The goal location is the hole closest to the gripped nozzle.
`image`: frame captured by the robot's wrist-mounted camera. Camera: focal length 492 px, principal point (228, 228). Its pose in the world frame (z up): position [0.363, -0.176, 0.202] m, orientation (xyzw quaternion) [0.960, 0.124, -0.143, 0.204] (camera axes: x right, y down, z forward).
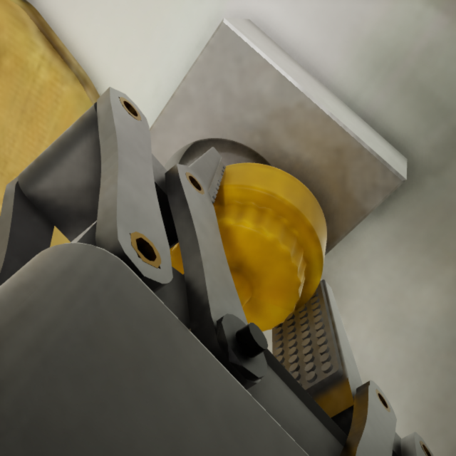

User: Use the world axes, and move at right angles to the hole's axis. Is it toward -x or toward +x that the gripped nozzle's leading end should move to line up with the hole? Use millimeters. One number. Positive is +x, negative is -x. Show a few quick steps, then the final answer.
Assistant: Move to the right ≈ -15.2 mm, along [0.98, 0.19, 0.00]
Move toward the bottom of the picture ≈ -4.8 mm, along [0.19, -0.98, 0.00]
x: -15.2 × 0.98 + -4.8 × 0.19 = -15.8 mm
So: -15.8
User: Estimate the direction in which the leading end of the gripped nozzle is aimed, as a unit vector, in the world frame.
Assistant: [-0.12, 0.09, -0.99]
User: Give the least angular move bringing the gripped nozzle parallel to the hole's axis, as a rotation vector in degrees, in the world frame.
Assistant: [-5, -7, 0]
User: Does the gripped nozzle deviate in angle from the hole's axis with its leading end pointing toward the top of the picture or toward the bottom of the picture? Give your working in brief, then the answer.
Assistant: Leading end at (252, 230)
30 mm back along its center line: (235, 275)
If it were straight, that would be at (226, 265)
The difference has a component of 9.6 px toward the bottom of the picture
At about 2.83 px/mm, that's 9.6 / 2.83 = 3.4 mm
Its tail end leans asin(3.4 / 30) = 7° that way, so its leading end points toward the top of the picture
So: Up
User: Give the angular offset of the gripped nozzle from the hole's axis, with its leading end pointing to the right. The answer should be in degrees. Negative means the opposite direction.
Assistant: -6
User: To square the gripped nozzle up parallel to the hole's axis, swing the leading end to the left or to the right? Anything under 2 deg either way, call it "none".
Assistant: Right
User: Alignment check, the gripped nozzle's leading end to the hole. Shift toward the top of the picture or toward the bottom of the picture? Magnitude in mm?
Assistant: 4.8 mm up
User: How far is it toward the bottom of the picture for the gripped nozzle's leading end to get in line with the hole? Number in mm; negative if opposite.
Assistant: -4.8
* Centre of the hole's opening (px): (219, 208)
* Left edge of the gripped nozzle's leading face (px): (183, 225)
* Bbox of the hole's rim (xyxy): [156, 138, 288, 271]
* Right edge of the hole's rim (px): (289, 216)
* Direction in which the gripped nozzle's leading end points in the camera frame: [0.23, -0.47, 0.85]
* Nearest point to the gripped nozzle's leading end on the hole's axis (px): (214, 213)
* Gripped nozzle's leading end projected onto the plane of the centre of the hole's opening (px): (257, 224)
